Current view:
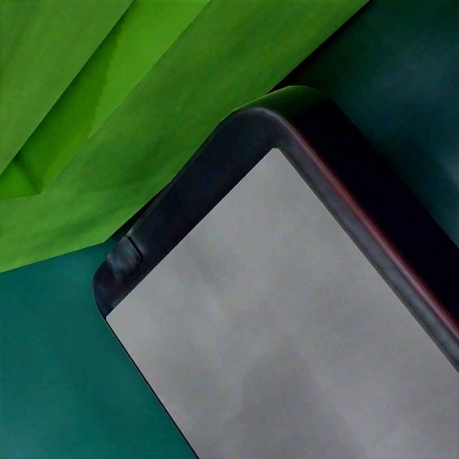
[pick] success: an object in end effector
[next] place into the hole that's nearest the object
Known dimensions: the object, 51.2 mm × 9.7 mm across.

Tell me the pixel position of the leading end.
(169, 194)
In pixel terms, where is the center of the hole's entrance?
(101, 89)
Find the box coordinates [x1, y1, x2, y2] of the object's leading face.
[89, 78, 279, 274]
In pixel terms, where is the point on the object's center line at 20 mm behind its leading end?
(251, 305)
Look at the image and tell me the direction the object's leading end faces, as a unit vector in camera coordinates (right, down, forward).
[-0.60, -0.79, 0.14]
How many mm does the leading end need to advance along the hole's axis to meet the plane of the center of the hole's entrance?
16.0 mm
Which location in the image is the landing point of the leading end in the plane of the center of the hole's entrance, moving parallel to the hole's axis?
(112, 108)
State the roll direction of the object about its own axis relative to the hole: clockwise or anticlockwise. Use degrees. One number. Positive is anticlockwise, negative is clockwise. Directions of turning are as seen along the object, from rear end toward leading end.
8
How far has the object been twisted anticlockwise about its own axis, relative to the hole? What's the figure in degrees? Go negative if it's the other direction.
8
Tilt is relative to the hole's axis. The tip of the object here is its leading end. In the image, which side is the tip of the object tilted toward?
Left
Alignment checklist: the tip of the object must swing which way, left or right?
right
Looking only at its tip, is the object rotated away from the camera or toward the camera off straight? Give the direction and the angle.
Away from the camera, 2°
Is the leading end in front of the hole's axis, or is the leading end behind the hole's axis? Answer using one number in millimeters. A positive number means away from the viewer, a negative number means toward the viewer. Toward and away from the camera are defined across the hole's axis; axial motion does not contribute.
5.9
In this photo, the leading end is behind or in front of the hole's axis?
Behind
